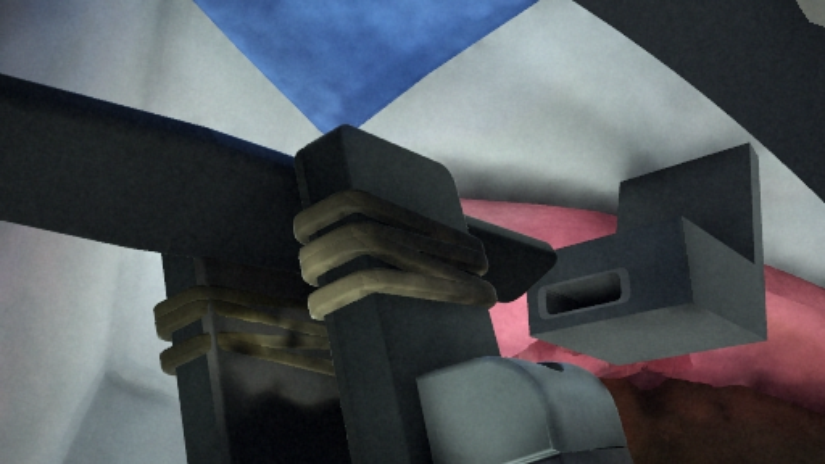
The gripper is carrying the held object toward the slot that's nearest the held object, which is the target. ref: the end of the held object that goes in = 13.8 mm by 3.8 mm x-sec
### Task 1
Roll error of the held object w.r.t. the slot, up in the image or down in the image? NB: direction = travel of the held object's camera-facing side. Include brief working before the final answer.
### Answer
Across its leading end, its midline runs from (510, 296) to (558, 251)
Matched to the slot, that would run from (505, 281) to (564, 267)
So it's rolled about 29° up in the image
So: Up
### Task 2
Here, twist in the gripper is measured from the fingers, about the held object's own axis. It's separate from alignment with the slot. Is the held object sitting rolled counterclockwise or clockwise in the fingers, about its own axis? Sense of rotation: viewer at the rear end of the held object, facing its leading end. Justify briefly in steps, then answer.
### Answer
Across its leading end, its midline runs from (510, 296) to (558, 251)
Square in the fingers, that would run from (506, 286) to (563, 261)
So it's rolled about 19° counterclockwise
So: Counterclockwise
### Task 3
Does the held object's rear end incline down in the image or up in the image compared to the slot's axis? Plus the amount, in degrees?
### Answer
5 degrees down
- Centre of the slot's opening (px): (582, 294)
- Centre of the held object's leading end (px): (534, 274)
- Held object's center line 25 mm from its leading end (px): (448, 253)
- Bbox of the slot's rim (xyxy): [544, 271, 622, 316]
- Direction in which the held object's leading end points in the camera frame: [0.61, 0.16, 0.77]
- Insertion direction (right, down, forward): [0.64, 0.26, 0.72]
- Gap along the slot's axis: 15.4 mm
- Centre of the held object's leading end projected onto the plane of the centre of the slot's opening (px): (579, 293)
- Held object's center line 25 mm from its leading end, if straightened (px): (443, 235)
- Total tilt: 7 degrees
